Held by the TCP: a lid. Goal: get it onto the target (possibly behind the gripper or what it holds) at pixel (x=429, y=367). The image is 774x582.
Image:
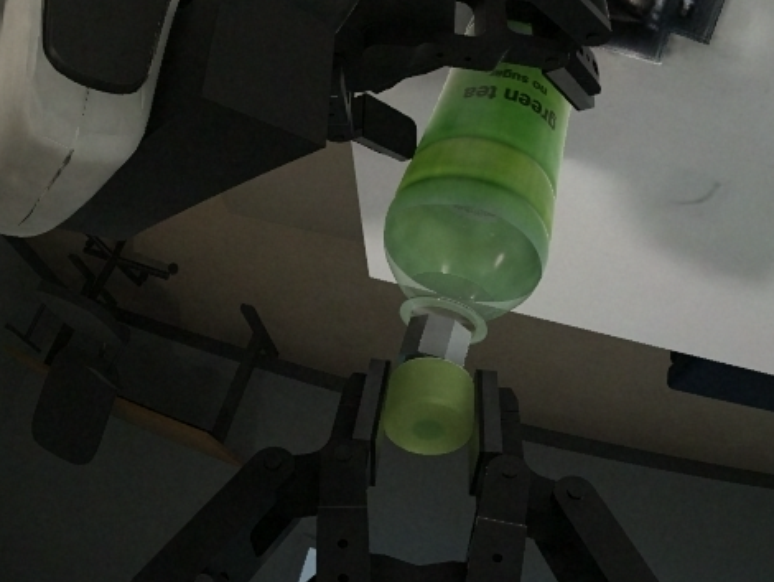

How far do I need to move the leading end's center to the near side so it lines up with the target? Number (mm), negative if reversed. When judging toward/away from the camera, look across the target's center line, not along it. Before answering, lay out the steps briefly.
Leading end at [430, 388], target at [429, 367]
Gap along the axis ≈ 8.3 mm
Pushed straight on, it lands at [437, 366]
Its miss has a component of 2.8 px to the near side
Scale that way ≈ 1.09 px/mm
Offset = 2.8 / 1.09 = 2.6 mm
Answer: -2.6
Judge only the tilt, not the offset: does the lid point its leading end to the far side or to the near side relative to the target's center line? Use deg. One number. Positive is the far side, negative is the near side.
24
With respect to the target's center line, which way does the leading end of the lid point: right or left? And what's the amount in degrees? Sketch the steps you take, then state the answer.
Leading end at [430, 388]
10 mm back along its center line: [429, 411]
If it were straight, that would be at [423, 416]
The difference has a component of 4.4 px right
At about 3.06 px/mm, that's 4.4 / 3.06 = 1.4 mm
Its tail end leans asin(1.4 / 10) = 8° that way, so its leading end points left
Answer: 8° left
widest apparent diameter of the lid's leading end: 86 px
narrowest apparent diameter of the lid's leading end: 59 px
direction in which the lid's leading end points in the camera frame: [0.04, -0.60, 0.80]
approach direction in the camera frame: [0.25, -0.83, 0.49]
